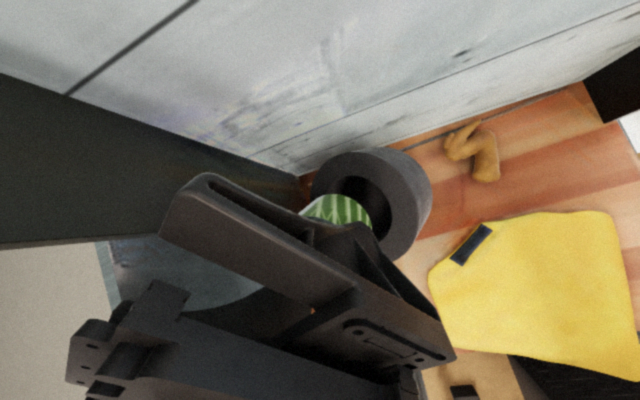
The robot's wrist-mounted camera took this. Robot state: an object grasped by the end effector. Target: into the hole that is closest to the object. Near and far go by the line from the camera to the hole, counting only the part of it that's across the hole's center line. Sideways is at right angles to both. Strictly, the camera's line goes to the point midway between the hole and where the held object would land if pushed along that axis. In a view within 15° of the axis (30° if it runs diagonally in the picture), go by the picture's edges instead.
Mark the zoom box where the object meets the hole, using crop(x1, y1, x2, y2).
crop(260, 130, 420, 290)
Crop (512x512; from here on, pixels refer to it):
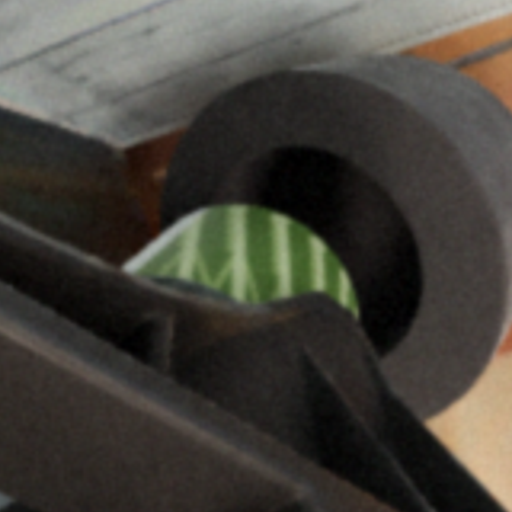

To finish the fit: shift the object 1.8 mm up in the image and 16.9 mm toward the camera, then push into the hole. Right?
No. Tilt the object's tail end 11° up in the image and 13° away from the camera, pivoting on its leading end. Then make that move, and guide it straight in.

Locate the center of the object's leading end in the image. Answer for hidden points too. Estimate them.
(244, 310)

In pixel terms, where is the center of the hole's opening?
(302, 263)

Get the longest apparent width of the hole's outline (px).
242 px

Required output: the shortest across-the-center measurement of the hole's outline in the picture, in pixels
197 px

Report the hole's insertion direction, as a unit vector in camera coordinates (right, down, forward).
[0.61, -0.28, 0.74]

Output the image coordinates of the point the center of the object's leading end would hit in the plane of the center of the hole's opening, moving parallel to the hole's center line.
(269, 293)
